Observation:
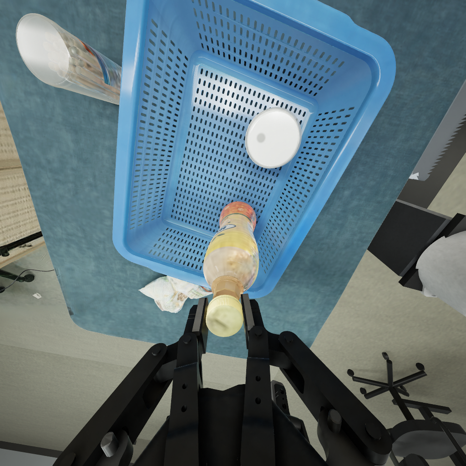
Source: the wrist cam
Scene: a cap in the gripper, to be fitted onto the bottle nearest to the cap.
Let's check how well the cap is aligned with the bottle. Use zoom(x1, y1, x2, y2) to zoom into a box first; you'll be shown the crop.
zoom(170, 270, 270, 370)
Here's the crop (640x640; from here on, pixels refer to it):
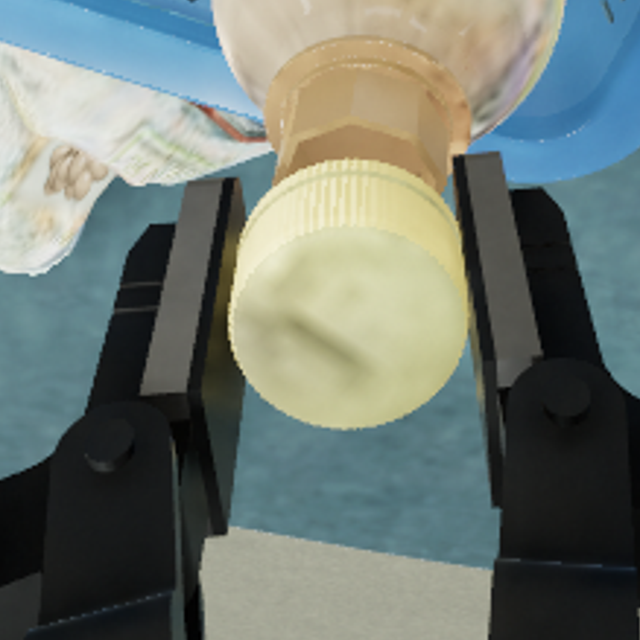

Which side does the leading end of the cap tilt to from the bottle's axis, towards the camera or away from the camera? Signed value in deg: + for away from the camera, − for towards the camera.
14

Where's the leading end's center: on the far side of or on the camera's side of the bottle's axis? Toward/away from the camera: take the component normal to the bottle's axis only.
far side

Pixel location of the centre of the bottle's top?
[358, 183]

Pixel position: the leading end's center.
[351, 260]

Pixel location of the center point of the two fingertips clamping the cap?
[350, 250]

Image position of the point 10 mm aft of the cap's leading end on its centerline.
[350, 309]

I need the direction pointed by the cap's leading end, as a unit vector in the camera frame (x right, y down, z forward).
[-0.04, -0.20, 0.98]

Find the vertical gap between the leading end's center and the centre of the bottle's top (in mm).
12.0 mm

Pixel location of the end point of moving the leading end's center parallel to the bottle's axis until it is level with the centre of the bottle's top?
[360, 193]
